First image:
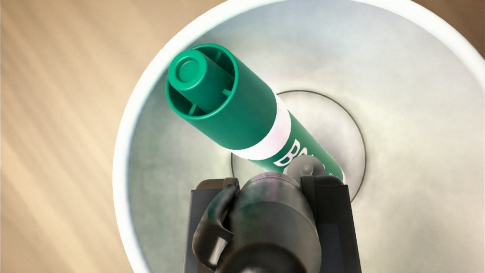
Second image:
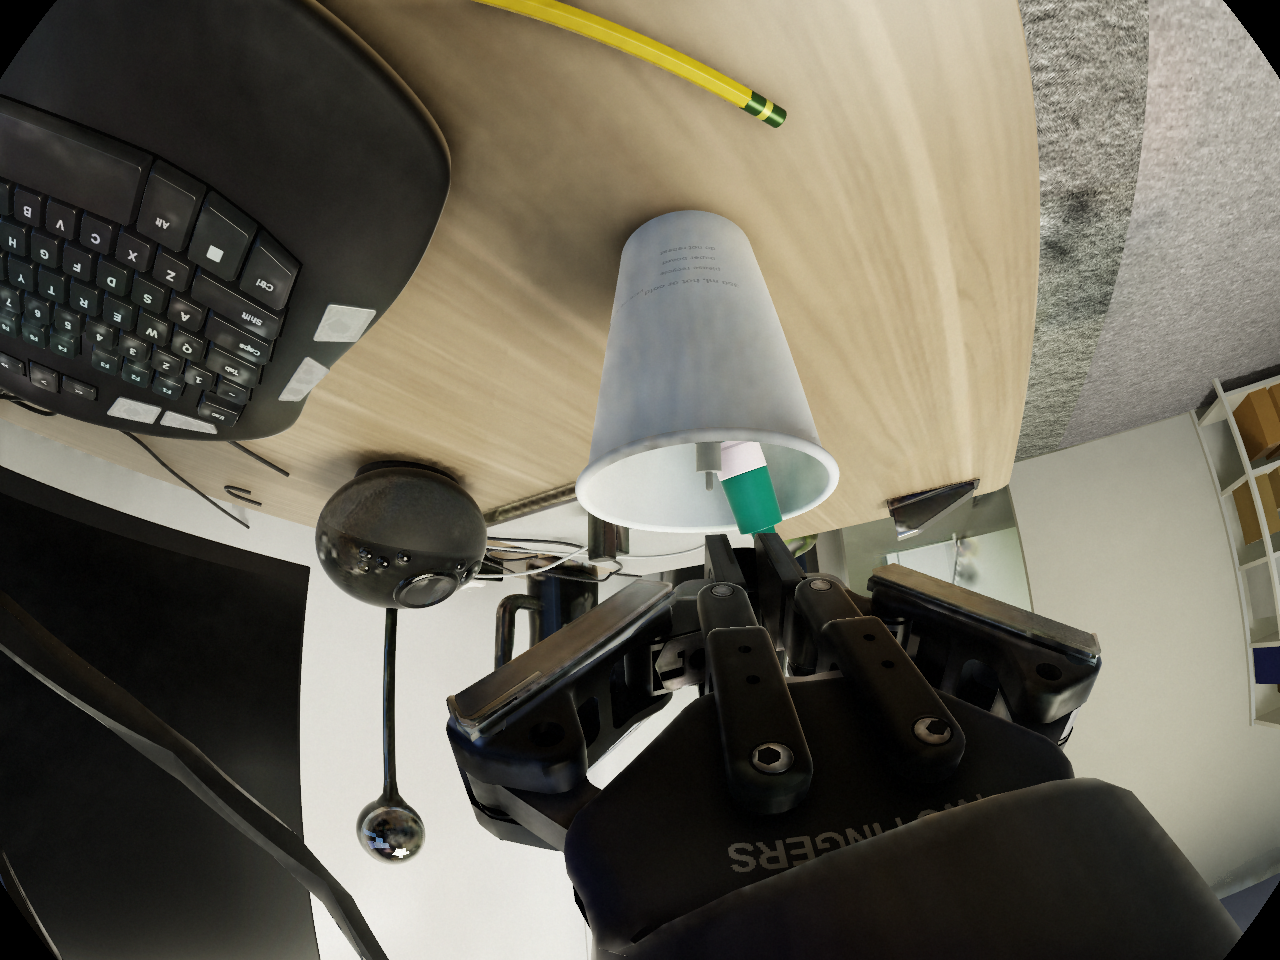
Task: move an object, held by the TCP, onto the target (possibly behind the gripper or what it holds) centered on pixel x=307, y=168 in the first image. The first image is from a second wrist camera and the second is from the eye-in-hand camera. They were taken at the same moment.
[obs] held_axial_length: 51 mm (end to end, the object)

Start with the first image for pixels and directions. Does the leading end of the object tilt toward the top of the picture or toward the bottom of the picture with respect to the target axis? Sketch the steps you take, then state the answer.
Leading end at [271, 206]
30 mm back along its center line: [267, 239]
If it were straight, that would be at [264, 248]
The difference has a component of 8.7 px toward the top of the picture
At about 8.64 px/mm, that's 8.7 / 8.64 = 1.0 mm
Its rear end leans asin(1.0 / 30) = 2° that way, so its leading end points toward the bottom of the picture
Final answer: down

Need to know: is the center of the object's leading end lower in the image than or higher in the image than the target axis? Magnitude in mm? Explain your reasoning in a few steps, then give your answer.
Leading end at [271, 206], target at [307, 168]
Gap along the axis ≈ 23.0 mm
Pushed straight on, it lands at [274, 189]
Its miss has a component of 21.1 px toward the bottom of the picture
Scale that way ≈ 4.49 px/mm
Offset = 21.1 / 4.49 = 4.7 mm
Final answer: lower, 4.7 mm

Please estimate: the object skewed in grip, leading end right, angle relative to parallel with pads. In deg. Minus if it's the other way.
0
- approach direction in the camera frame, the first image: [0.09, -0.02, 1.00]
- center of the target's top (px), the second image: [709, 490]
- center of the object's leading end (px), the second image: [738, 551]
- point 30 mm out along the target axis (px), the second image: [716, 576]
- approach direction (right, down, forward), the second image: [-0.03, -0.93, 0.37]
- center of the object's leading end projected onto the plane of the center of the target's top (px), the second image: [732, 485]
